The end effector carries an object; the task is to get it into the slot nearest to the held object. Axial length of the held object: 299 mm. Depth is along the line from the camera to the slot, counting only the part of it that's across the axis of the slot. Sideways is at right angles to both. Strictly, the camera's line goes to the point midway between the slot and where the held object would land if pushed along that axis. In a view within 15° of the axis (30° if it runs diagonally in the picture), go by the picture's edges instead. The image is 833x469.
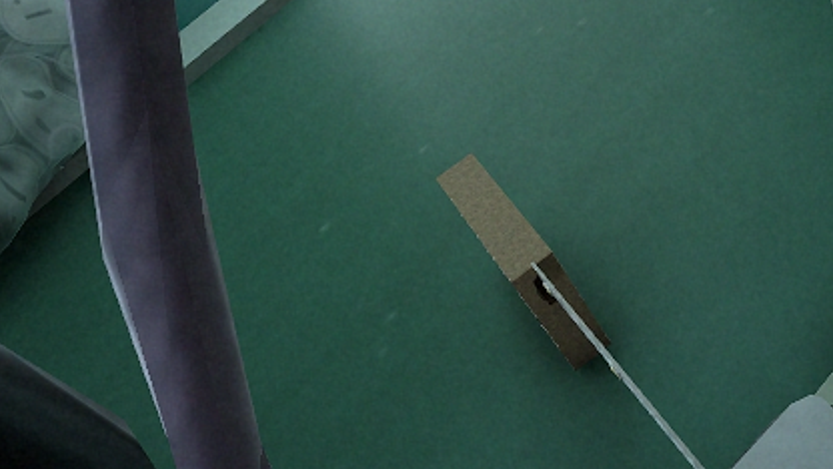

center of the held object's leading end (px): (539, 273)
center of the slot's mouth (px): (544, 290)
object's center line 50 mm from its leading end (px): (638, 403)
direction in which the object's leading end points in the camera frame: [-0.46, -0.47, 0.75]
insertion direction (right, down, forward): [-0.47, -0.46, 0.76]
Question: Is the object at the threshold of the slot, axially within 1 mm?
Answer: yes
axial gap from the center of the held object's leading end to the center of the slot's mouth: 0.2 mm
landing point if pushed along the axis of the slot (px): (538, 272)
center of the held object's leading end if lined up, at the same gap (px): (545, 290)
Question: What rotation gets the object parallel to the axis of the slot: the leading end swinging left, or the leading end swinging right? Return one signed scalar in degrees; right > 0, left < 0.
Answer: 0
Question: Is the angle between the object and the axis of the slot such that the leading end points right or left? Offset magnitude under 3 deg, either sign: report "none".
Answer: none
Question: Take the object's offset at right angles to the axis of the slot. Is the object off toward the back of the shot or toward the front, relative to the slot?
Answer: Toward the front
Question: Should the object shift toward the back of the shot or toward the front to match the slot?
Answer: Toward the back
